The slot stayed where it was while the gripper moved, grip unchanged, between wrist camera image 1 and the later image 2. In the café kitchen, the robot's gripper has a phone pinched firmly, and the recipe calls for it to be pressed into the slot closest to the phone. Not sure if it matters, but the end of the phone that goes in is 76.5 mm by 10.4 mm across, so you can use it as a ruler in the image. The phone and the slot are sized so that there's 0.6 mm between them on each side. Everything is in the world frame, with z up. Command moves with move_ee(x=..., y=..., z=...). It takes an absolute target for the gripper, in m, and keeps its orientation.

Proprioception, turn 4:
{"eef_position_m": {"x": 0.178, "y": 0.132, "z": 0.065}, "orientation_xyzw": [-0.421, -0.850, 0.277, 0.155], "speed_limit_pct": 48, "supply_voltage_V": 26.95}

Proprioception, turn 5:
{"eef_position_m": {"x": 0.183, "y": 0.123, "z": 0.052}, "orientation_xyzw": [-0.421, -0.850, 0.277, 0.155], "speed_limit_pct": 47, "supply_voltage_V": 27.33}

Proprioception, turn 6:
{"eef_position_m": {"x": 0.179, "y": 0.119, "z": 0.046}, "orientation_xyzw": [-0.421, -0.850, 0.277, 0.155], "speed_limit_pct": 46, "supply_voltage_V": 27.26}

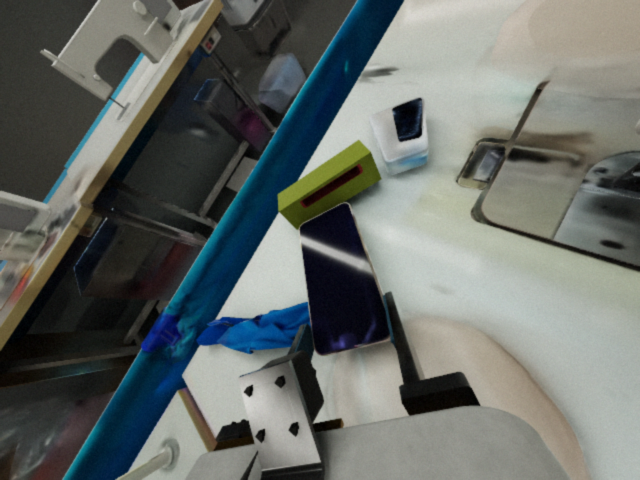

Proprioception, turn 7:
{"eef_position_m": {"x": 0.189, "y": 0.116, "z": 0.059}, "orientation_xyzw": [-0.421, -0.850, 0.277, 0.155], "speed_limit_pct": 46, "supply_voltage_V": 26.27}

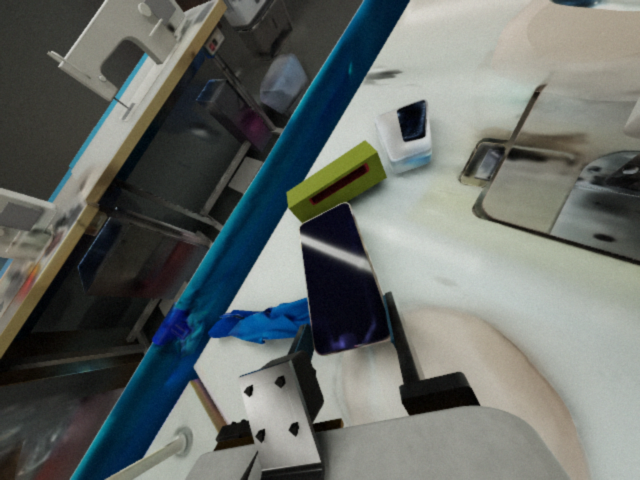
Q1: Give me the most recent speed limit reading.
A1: 46%
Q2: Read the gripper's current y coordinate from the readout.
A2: 0.116
